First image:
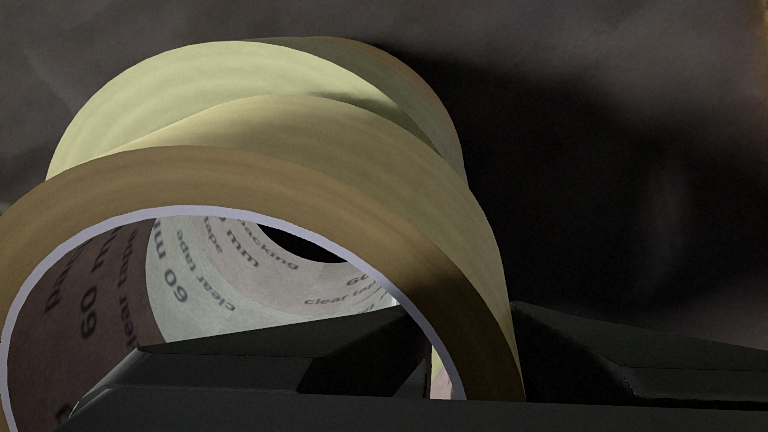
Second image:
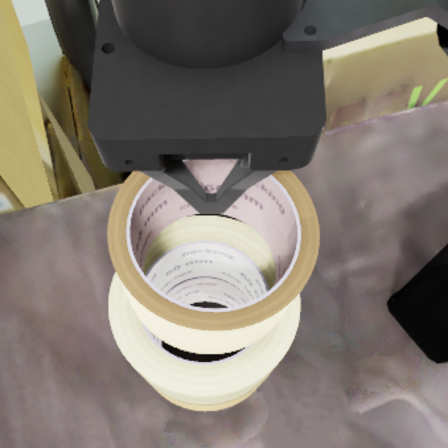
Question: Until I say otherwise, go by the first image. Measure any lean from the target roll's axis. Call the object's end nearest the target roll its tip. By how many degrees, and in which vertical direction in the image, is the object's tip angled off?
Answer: 2° up
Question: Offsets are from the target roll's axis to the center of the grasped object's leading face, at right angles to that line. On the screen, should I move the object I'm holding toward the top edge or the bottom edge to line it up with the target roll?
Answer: top
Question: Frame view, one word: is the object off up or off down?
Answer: down
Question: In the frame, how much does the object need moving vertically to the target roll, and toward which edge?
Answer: 2.4 mm, toward the top edge
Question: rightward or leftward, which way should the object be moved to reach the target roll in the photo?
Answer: leftward
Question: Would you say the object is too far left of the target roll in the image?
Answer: No
